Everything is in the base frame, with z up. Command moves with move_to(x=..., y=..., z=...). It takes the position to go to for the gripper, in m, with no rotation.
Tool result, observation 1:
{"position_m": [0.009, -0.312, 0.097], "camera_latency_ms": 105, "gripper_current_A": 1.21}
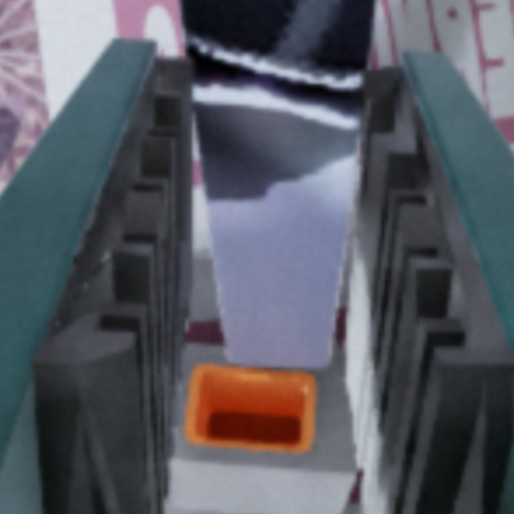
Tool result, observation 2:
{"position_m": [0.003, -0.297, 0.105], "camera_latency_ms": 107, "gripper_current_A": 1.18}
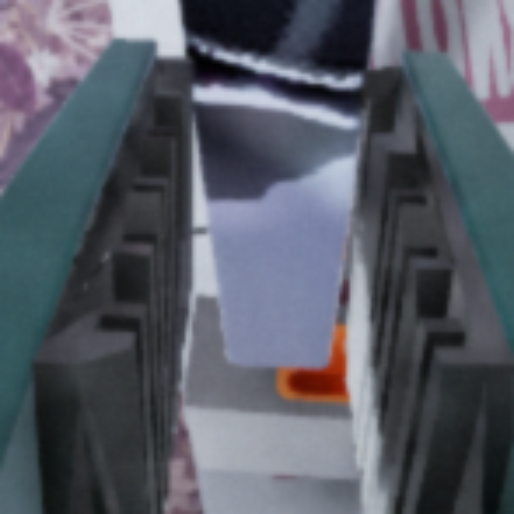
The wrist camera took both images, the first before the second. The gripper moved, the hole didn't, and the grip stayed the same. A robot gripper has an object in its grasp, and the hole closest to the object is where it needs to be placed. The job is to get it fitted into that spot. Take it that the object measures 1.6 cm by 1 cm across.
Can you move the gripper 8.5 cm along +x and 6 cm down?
move_to(x=0.088, y=-0.297, z=0.045)

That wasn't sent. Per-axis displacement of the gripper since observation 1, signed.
[-0.006, 0.015, 0.008]
